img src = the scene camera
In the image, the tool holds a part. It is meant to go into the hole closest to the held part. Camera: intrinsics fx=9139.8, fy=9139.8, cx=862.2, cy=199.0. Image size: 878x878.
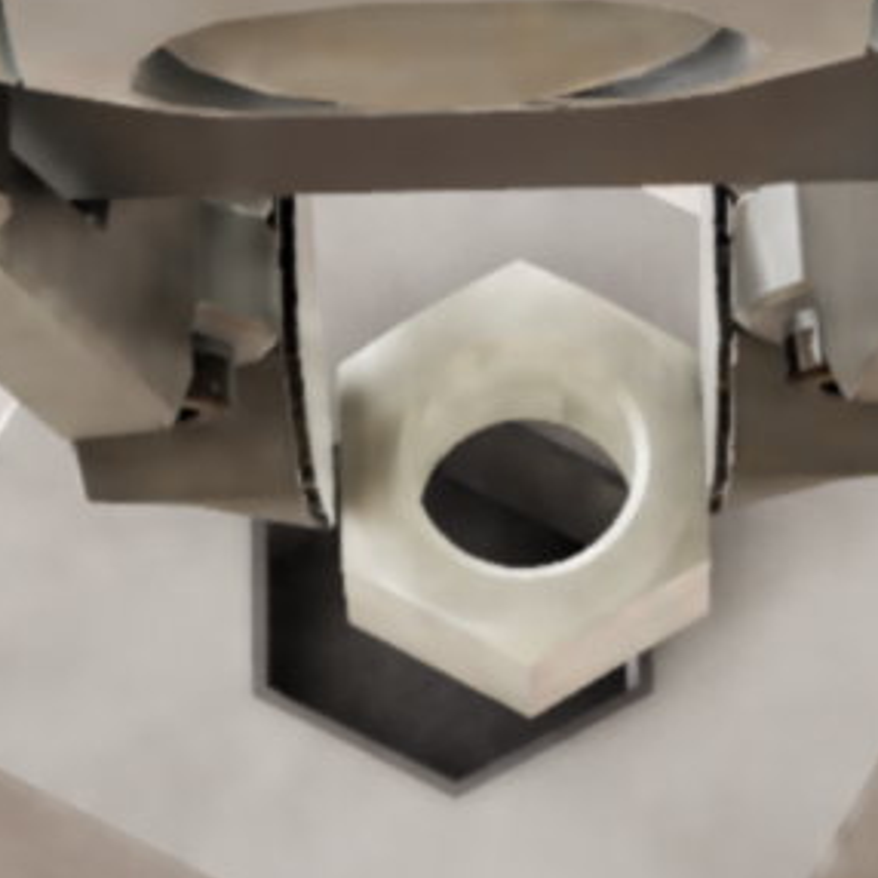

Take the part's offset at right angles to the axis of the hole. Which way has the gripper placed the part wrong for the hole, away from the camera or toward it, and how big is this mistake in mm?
Away from the camera, 2 mm.
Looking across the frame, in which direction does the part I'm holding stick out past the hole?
To the right.
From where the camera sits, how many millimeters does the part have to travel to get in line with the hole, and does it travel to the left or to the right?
4 mm, to the left
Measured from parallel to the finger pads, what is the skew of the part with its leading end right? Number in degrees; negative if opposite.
0
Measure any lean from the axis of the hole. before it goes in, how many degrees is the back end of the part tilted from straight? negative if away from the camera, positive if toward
+13°
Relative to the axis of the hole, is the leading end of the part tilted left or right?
right
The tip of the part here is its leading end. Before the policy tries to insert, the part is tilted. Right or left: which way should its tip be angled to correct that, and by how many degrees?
Left, 2 degrees
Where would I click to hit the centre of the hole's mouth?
(450, 590)
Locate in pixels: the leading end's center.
(526, 524)
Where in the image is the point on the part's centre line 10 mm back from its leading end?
(524, 476)
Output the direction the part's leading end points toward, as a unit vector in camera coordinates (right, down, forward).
[-0.02, 0.29, 0.96]
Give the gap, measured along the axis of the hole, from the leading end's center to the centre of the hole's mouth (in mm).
4
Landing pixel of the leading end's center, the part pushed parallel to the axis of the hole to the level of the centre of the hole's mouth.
(523, 558)
